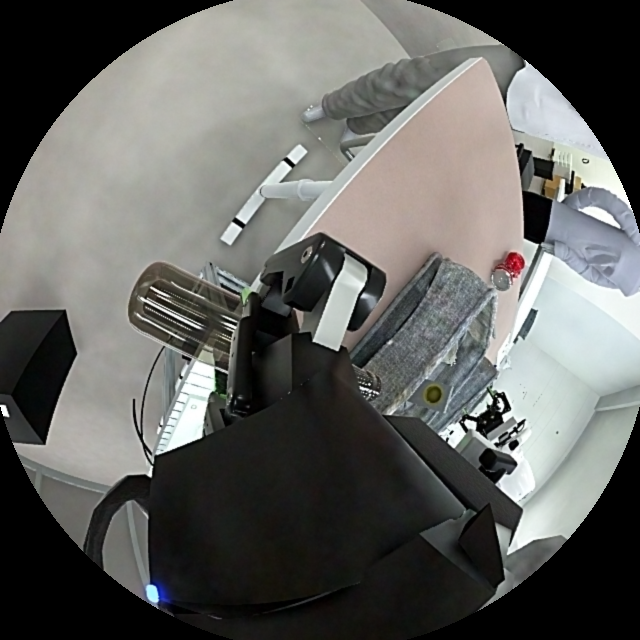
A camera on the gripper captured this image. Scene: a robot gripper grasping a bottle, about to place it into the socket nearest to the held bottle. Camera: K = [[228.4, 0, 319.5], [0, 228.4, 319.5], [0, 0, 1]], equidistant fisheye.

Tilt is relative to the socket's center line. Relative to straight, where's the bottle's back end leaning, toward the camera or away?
It's leaning away from the camera.

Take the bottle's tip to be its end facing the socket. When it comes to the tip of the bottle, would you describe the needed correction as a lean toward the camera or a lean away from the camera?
Away

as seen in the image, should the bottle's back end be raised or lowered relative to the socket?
it should be lowered.

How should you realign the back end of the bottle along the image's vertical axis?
Tilt it down

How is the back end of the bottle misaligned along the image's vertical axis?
Tilted up

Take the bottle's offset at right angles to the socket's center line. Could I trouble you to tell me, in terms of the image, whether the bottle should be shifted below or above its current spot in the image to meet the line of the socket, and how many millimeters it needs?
Above, 7.2 mm
